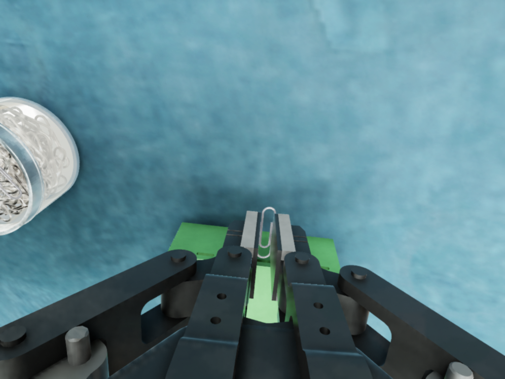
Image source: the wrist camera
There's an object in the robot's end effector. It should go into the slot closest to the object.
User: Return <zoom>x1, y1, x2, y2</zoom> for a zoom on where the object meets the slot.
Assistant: <zoom>200, 190, 300, 290</zoom>
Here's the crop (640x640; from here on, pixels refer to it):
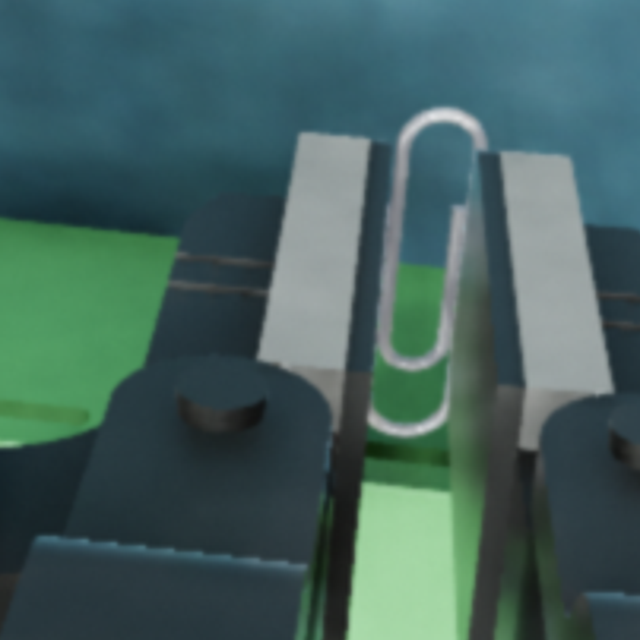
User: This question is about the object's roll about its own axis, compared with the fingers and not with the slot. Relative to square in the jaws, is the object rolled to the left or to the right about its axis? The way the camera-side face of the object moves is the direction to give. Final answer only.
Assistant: right
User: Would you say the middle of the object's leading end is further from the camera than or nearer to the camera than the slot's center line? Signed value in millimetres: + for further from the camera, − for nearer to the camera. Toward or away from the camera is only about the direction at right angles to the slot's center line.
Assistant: 0
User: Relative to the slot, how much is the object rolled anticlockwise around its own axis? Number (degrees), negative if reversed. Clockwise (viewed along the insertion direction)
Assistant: 8
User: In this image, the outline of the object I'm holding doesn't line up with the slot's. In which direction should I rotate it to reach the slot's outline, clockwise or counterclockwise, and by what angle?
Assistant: Clockwise, 8°.
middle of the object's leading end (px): [403, 435]
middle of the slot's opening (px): [401, 453]
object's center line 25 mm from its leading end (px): [434, 155]
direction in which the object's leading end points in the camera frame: [-0.07, 0.90, 0.44]
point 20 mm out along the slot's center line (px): [429, 233]
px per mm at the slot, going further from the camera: 7.9
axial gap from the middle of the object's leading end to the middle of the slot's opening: 1 mm
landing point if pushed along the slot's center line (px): [401, 451]
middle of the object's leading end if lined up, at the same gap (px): [403, 437]
